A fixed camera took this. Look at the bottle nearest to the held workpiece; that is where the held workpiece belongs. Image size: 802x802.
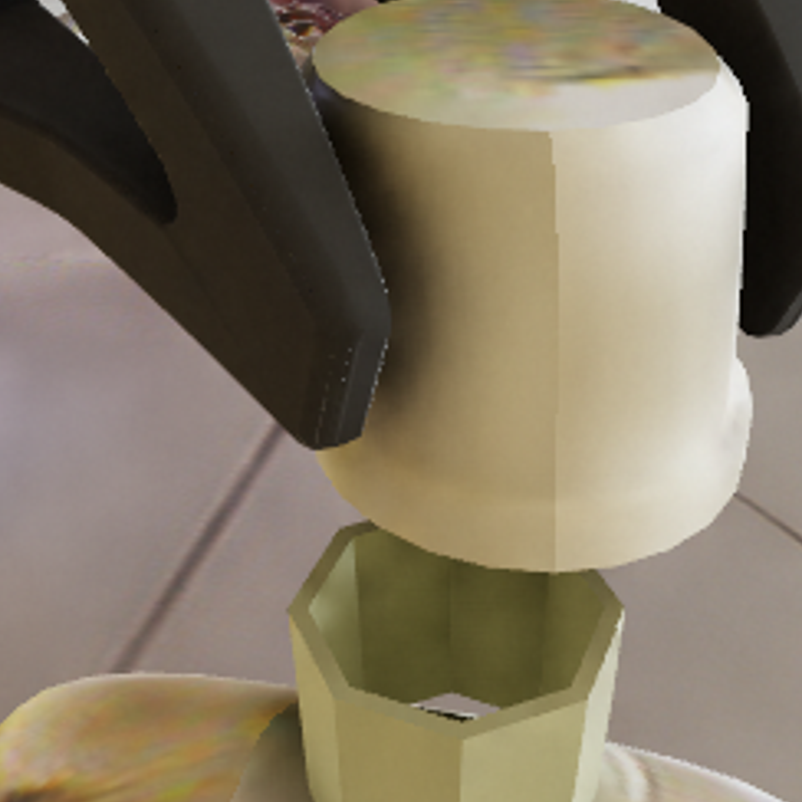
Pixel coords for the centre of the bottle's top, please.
(456, 607)
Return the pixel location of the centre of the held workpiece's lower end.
(528, 418)
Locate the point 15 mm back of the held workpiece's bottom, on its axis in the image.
(525, 223)
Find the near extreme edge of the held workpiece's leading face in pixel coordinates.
(532, 572)
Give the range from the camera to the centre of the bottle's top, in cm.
9.3 cm
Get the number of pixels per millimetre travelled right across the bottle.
13.8
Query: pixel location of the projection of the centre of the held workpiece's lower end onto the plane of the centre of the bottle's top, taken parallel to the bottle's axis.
(524, 557)
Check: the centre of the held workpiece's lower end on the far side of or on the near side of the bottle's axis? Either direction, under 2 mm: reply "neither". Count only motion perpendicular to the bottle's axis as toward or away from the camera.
Far side
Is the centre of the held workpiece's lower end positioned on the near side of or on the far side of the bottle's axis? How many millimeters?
Far side, 5.6 mm
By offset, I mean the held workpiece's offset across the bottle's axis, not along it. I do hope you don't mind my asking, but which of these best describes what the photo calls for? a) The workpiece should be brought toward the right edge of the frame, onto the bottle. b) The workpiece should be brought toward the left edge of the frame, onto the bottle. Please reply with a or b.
b
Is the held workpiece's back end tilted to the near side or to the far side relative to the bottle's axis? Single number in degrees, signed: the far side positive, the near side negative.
-1
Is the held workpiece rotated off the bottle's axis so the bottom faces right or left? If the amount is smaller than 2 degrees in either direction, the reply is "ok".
ok
